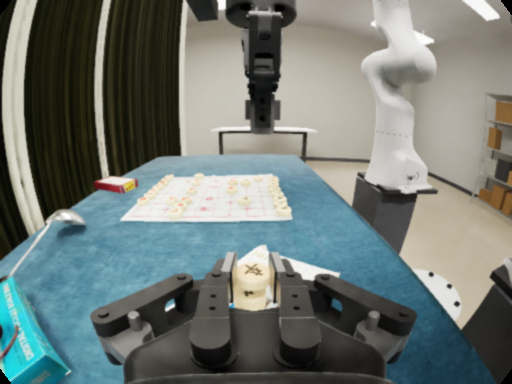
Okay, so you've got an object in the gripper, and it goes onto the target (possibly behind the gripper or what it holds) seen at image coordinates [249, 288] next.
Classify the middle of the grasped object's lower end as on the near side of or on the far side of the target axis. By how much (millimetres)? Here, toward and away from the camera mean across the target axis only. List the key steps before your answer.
Leading end at [252, 281], target at [249, 288]
Gap along the axis ≈ 9.5 mm
Pushed straight on, it lands at [253, 290]
Its miss has a component of 1.4 px to the near side
Scale that way ≈ 0.92 px/mm
Offset = 1.4 / 0.92 = 1.5 mm
Answer: near side, 1.5 mm
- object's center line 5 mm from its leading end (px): [253, 275]
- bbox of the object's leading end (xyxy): [235, 271, 270, 292]
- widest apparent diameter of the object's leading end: 35 px
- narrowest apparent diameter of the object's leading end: 21 px
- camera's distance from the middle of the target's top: 16.8 cm
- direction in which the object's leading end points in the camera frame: [-0.01, 0.97, 0.25]
